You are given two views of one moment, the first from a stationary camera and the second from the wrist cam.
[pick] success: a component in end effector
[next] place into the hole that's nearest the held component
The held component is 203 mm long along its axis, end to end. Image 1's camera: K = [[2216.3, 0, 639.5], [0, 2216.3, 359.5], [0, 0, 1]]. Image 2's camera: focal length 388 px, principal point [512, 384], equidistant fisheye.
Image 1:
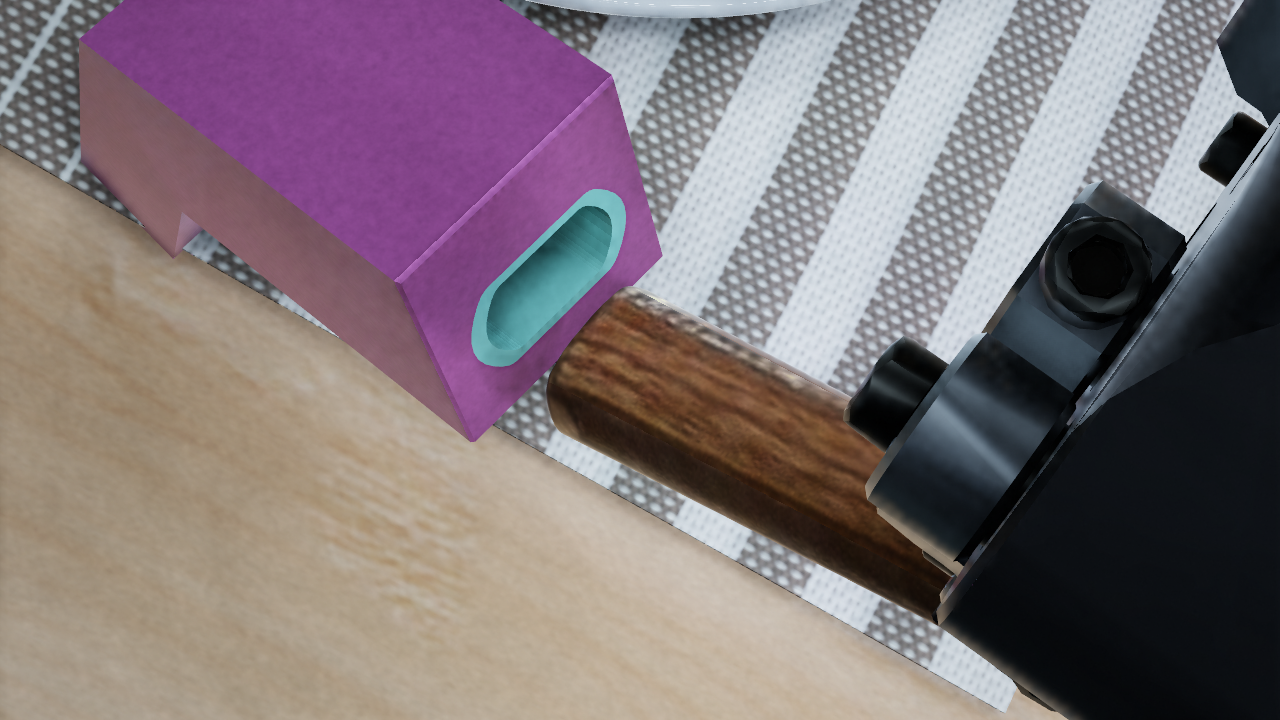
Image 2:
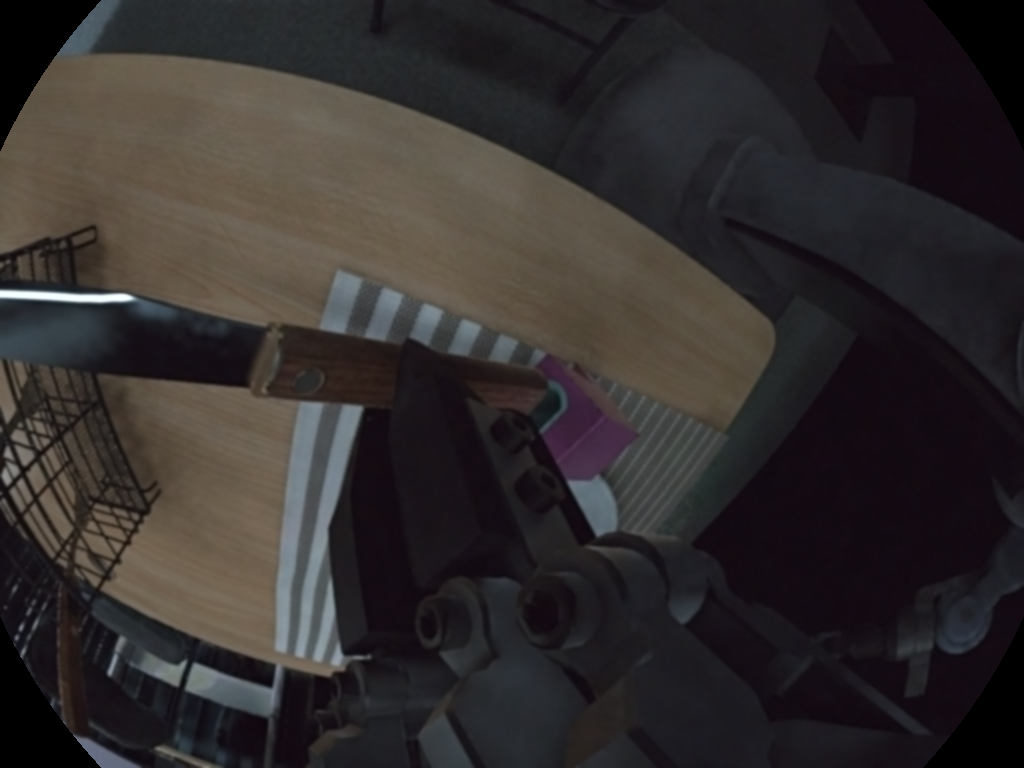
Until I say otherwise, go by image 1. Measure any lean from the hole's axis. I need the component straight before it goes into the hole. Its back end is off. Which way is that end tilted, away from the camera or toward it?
Toward the camera.
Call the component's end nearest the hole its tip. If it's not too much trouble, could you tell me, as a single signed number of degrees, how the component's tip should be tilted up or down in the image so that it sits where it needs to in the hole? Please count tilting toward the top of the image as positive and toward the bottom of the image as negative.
+8°
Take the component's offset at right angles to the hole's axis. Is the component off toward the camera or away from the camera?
away from the camera
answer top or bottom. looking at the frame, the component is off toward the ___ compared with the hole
bottom
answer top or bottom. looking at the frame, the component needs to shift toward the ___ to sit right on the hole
top
